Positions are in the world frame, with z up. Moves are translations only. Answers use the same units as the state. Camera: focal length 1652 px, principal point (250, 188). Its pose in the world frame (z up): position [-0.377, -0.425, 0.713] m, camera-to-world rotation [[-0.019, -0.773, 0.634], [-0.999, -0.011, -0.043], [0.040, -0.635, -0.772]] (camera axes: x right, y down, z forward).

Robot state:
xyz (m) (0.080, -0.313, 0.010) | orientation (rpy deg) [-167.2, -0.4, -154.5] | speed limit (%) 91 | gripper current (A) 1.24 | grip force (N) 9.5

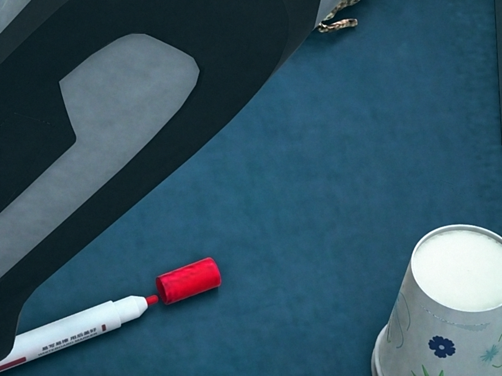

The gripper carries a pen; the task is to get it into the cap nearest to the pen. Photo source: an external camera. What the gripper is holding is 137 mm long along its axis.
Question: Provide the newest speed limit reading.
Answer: 91%
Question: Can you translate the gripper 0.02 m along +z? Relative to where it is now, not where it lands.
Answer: (0.000, 0.000, 0.020)
